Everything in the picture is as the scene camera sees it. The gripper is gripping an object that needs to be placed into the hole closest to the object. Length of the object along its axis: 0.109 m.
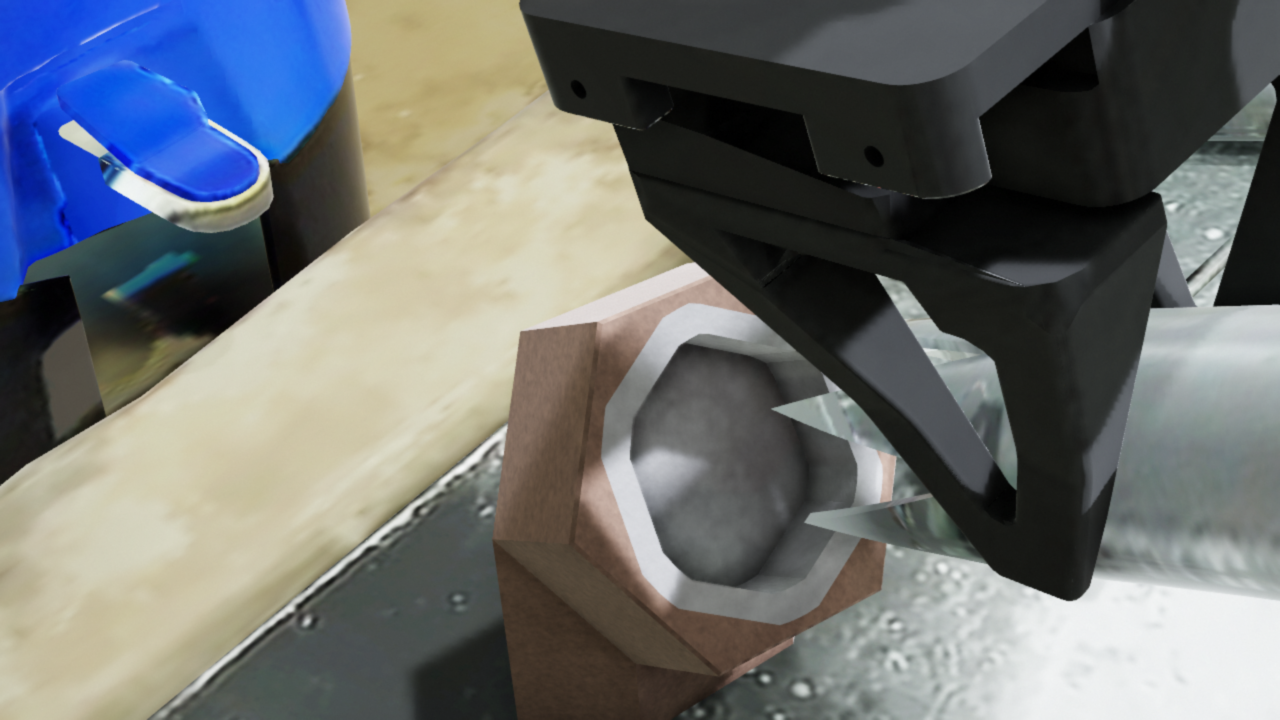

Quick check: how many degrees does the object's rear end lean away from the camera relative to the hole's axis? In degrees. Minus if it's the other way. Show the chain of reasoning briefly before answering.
If it were straight, the object would be seen about 36° from end-on
It's seen about 39° from end-on
Its rear end leans 39 - 36 = 3° further from the camera, so its leading end points nearer to the camera
=> 3
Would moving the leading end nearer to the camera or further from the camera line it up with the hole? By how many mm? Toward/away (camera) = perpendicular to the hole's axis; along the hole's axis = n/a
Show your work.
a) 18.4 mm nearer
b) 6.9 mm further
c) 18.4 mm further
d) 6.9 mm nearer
Leading end at (863, 431), hole at (746, 460)
Gap along the axis ≈ 6.3 mm
Pushed straight in, it lands at (840, 431)
Its miss has a component of 94.3 px further from the camera
Scale that way ≈ 5.13 px/mm
Offset = 94.3 / 5.13 = 18.4 mm
=> a
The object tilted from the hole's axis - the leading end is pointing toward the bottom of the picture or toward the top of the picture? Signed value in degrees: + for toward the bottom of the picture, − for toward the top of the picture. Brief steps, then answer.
Leading end at (863, 431)
50 mm back along its center line: (1089, 439)
If it were straight, that would be at (1076, 425)
The difference has a component of 14.7 px toward the bottom of the picture
At about 7.11 px/mm, that's 14.7 / 7.11 = 2.1 mm
Its rear end leans asin(2.1 / 50) = 2° that way, so its leading end points toward the top of the picture
=> -2
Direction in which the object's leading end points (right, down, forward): [-0.55, 0.00, 0.84]
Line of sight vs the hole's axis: 33°
